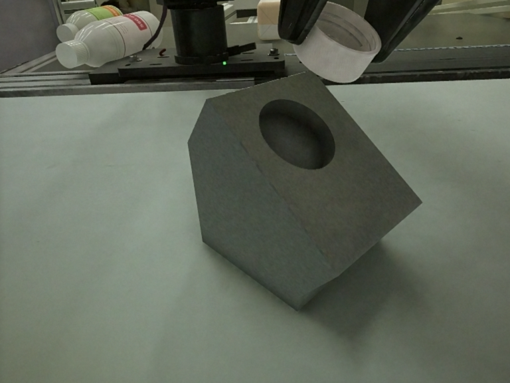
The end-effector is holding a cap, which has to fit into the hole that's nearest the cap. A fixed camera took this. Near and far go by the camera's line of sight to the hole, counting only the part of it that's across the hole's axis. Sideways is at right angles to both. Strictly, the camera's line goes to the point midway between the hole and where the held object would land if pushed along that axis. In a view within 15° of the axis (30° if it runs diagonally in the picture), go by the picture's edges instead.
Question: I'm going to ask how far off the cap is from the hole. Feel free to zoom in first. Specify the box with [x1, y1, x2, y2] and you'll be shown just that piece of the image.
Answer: [180, 0, 400, 220]
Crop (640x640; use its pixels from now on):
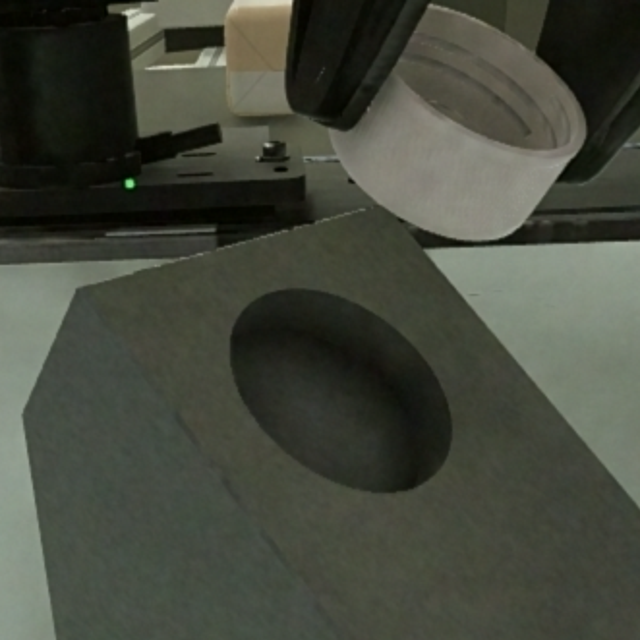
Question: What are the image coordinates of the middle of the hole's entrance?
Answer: (344, 385)
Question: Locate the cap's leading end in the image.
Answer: (425, 170)
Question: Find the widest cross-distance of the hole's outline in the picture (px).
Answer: 253
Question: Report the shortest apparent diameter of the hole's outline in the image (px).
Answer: 164
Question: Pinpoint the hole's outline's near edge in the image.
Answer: (293, 458)
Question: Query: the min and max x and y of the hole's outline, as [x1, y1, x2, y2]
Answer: [230, 288, 452, 492]
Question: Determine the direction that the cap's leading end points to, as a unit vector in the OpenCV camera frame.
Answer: [-0.34, 0.55, 0.76]
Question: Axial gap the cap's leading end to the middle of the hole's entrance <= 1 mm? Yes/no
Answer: No
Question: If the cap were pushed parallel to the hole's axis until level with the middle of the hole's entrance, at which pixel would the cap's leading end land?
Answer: (354, 269)
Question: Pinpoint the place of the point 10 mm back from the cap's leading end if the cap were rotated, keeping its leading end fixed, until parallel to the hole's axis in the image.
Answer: (468, 109)
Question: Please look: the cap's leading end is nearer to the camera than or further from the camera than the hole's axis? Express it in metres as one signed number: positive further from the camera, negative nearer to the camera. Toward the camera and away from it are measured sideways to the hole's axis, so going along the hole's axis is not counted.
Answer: 0.0220
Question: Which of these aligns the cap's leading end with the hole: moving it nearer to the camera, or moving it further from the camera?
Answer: Nearer
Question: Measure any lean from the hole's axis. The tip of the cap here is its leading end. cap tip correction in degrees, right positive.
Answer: -5
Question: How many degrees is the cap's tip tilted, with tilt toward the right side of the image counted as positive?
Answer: 5°
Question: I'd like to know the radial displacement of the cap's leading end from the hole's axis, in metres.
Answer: 0.0237
